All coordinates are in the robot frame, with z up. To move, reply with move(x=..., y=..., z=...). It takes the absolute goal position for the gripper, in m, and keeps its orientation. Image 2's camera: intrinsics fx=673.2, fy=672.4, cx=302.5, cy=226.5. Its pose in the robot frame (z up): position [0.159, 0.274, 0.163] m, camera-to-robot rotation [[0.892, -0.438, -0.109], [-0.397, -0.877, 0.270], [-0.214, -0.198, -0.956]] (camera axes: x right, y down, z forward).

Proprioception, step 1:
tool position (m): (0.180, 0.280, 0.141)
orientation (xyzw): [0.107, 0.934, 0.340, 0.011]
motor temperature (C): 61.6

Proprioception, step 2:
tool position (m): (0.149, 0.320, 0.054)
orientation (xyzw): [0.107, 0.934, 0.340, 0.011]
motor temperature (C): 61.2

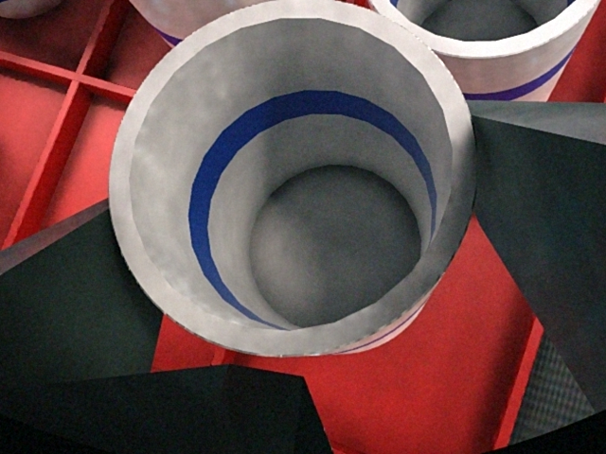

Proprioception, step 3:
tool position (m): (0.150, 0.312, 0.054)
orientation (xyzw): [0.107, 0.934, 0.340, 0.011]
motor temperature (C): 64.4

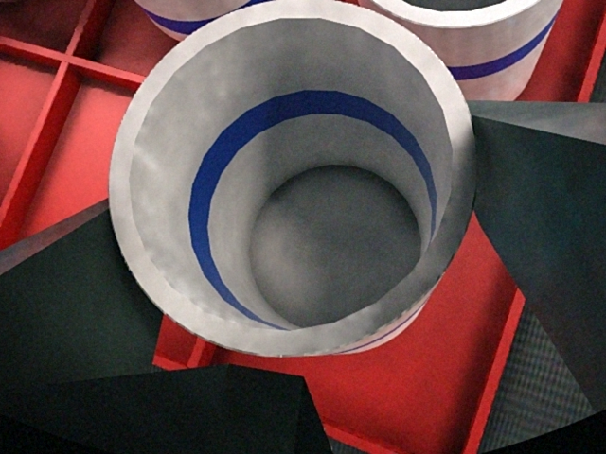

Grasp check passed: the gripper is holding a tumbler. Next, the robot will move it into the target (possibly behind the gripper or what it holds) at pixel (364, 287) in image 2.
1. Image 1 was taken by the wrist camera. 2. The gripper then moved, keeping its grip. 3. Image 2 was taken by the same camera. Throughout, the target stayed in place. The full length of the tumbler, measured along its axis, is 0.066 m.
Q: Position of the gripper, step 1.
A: (0.180, 0.280, 0.141)
